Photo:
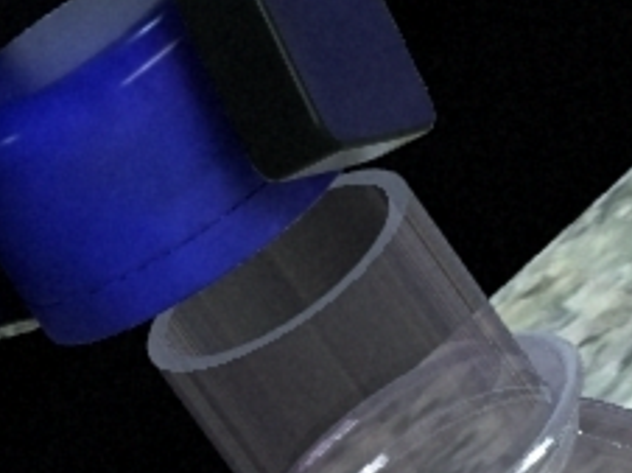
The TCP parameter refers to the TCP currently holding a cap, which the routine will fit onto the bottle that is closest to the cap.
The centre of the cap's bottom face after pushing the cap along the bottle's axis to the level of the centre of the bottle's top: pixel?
(243, 292)
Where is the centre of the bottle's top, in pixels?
(277, 269)
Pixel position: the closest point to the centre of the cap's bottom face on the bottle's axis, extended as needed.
(237, 213)
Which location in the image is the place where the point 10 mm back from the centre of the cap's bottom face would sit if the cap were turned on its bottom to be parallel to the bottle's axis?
(135, 141)
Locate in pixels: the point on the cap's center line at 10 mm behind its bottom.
(135, 136)
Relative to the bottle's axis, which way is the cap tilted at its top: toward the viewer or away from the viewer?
away
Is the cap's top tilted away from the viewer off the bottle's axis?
yes
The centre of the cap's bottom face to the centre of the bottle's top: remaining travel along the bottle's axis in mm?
6.0 mm
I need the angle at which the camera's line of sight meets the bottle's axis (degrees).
69°
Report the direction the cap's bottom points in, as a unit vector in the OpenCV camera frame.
[0.53, 0.80, 0.27]
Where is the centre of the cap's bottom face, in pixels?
(203, 236)
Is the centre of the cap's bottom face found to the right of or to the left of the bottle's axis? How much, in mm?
left, 3.3 mm
